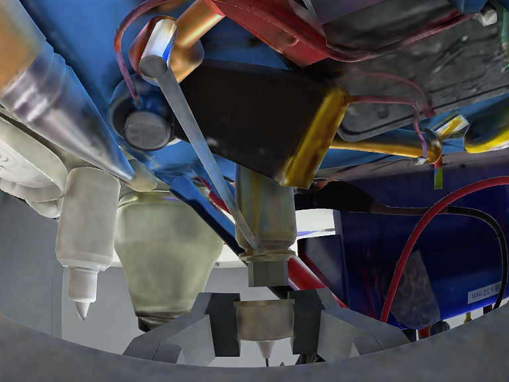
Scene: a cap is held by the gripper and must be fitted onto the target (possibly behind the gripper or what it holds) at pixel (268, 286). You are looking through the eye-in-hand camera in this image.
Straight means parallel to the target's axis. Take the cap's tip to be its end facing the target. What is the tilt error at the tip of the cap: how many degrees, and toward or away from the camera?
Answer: 4.4° away from the camera
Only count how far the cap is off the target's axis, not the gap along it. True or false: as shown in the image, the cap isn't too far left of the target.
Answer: False
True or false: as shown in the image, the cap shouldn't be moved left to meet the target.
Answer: True
